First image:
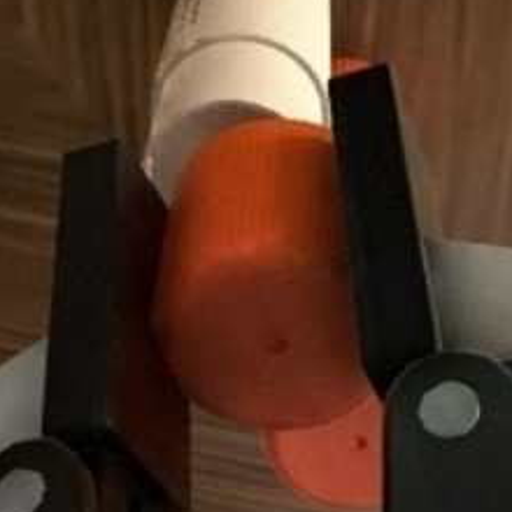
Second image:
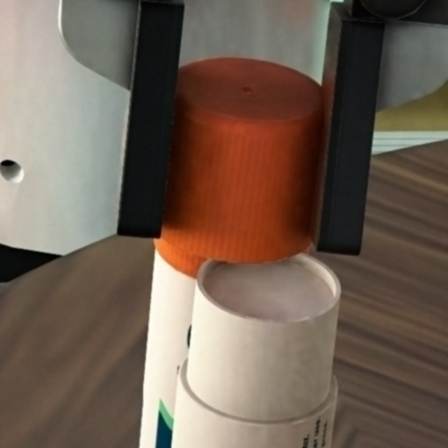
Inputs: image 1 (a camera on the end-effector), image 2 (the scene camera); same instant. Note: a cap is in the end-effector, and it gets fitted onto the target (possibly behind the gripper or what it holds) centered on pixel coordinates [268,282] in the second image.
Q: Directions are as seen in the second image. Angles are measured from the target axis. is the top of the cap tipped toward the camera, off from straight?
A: no
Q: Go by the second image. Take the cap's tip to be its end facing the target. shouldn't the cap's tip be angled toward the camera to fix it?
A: no
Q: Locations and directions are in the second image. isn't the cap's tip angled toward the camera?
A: yes
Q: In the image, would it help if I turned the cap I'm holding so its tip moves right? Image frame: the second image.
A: Yes
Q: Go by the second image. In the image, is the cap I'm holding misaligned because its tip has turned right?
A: No
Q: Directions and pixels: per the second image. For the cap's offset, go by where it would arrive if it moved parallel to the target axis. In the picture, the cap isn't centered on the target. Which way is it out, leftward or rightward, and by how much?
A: Leftward, 7 mm
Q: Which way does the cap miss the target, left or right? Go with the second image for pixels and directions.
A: left
